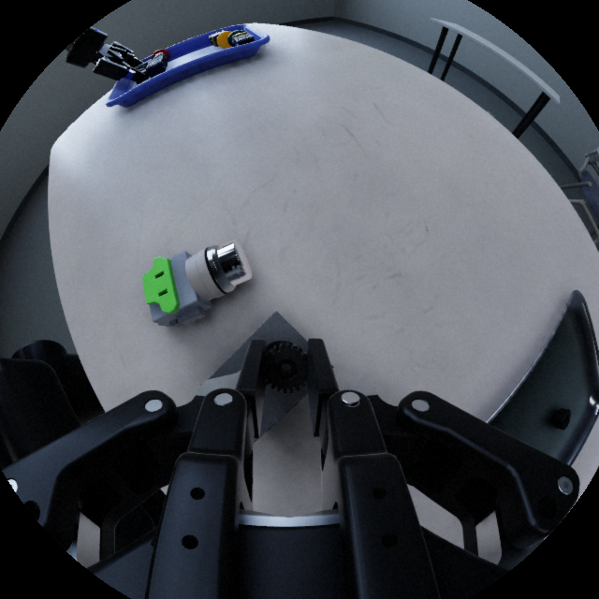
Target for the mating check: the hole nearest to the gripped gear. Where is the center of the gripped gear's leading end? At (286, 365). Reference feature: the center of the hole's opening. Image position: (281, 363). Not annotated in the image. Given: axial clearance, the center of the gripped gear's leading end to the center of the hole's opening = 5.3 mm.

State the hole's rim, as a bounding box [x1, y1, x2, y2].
[258, 340, 304, 386]

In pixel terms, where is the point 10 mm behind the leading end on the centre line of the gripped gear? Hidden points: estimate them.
(286, 368)

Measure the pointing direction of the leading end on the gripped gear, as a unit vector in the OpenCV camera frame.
[-0.05, 0.11, 0.99]

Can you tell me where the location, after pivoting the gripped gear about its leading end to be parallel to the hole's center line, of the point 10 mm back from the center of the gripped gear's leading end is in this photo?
(284, 366)

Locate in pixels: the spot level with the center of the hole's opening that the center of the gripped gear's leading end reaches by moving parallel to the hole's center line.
(287, 364)

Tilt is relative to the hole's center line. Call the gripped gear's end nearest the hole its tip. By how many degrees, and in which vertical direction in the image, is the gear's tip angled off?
5.6° up

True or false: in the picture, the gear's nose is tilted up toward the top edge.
True

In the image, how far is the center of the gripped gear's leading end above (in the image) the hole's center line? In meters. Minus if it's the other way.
-0.0004

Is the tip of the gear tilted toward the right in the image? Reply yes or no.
no
